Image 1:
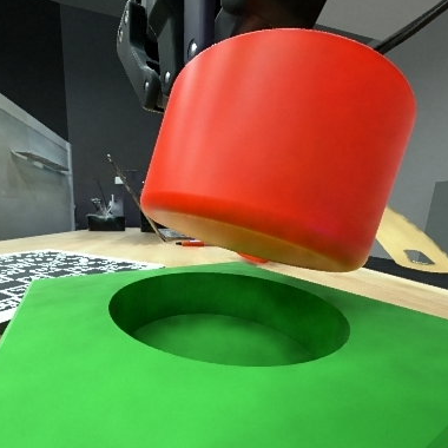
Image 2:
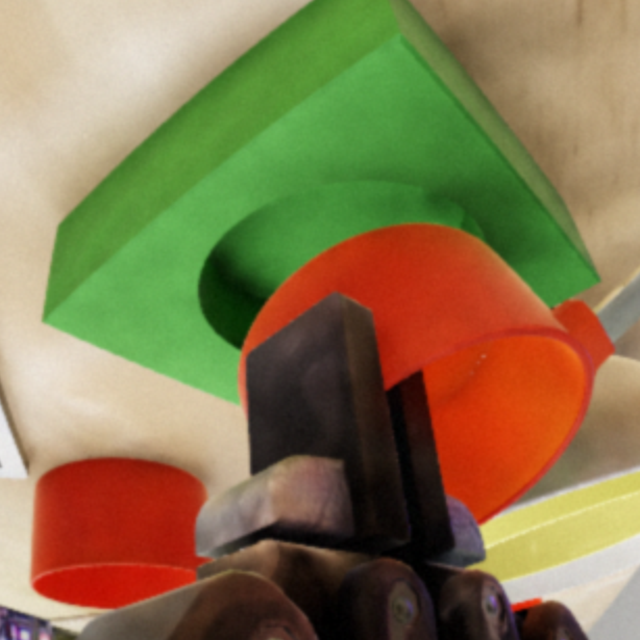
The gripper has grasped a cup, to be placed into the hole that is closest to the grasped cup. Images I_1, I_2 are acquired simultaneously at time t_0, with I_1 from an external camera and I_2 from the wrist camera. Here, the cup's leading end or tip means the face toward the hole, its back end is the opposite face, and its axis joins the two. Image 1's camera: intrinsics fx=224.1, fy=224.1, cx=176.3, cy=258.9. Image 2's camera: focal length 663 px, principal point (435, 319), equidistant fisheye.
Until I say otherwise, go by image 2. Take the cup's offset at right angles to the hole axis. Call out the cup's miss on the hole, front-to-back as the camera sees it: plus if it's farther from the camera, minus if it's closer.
-1.5 mm

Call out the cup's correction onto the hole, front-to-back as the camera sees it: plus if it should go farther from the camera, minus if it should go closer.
+1.5 mm

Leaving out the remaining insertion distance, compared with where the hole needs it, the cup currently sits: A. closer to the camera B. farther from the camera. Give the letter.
A

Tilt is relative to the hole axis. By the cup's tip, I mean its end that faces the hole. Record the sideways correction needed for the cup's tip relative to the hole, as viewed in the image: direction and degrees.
Right, 16°

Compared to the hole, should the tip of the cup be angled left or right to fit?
Right.

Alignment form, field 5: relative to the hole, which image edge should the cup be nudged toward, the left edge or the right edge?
Left edge

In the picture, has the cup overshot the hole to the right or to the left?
It has overshot to the right.

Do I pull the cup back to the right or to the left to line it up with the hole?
left

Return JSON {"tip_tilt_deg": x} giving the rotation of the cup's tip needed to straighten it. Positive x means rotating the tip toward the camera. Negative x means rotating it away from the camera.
{"tip_tilt_deg": 11}

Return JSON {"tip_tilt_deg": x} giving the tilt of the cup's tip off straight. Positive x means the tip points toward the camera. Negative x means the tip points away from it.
{"tip_tilt_deg": -11}
